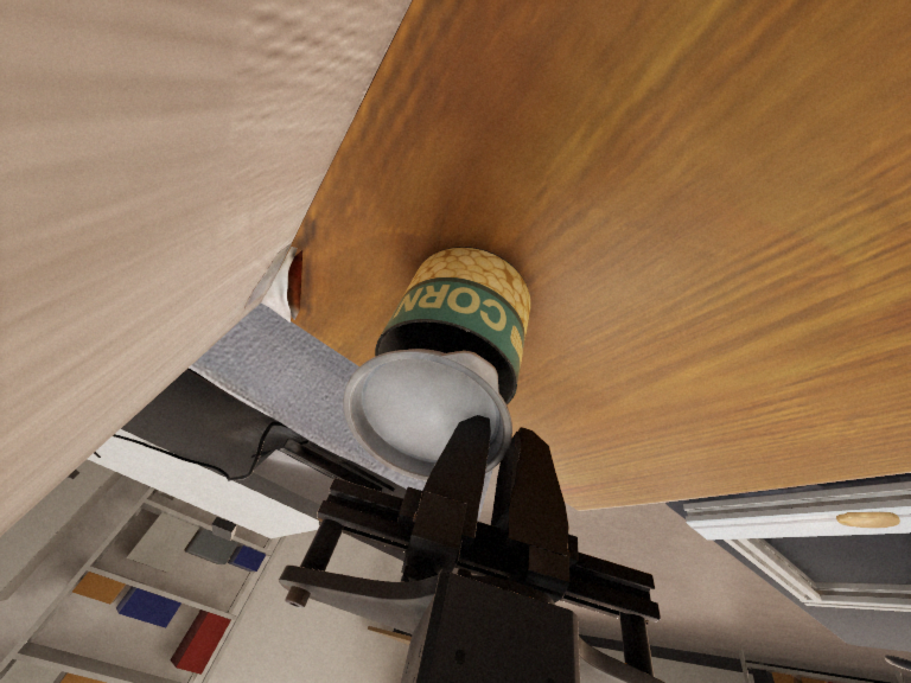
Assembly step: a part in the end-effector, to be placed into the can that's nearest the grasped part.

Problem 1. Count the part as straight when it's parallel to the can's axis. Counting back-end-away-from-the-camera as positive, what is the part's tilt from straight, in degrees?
-15 degrees

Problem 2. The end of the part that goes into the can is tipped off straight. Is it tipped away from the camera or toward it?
away

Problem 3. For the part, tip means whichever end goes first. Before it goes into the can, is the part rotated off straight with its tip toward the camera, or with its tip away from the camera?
It's rotated with its tip away from the camera.
